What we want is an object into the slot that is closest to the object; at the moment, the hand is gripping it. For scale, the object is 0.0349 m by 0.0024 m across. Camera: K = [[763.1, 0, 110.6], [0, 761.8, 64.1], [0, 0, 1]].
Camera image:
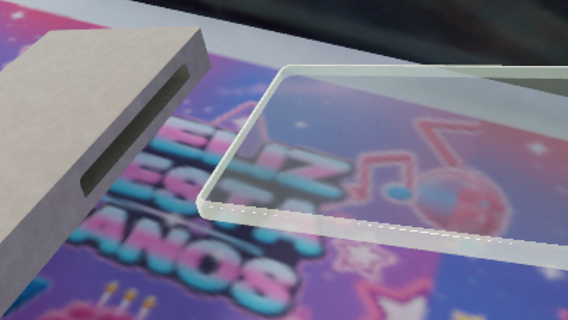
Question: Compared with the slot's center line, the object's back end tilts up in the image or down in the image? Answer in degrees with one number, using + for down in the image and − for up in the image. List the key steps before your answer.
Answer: Leading end at (242, 132)
30 mm back along its center line: (462, 146)
If it were straight, that would be at (461, 145)
The difference has a component of 0.3 px down in the image
At about 8.09 px/mm, that's 0.3 / 8.09 = 0.0 mm
Its back end leans asin(0.0 / 30) = 0° that way
Answer: 0
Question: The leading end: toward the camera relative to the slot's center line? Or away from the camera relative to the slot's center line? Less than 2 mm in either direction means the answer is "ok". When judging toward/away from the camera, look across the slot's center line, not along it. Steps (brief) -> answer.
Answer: Leading end at (242, 132), slot at (139, 123)
Gap along the axis ≈ 21.9 mm
Pushed straight in, it lands at (122, 124)
Its miss has a component of 17.6 px toward the camera
Scale that way ≈ 3.46 px/mm
Offset = 17.6 / 3.46 = 5.1 mm
Answer: toward
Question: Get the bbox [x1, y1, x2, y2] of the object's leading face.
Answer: [189, 62, 284, 216]
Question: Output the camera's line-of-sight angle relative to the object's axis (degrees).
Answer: 64
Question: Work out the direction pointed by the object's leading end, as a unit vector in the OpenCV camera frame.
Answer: [-0.81, -0.01, 0.59]
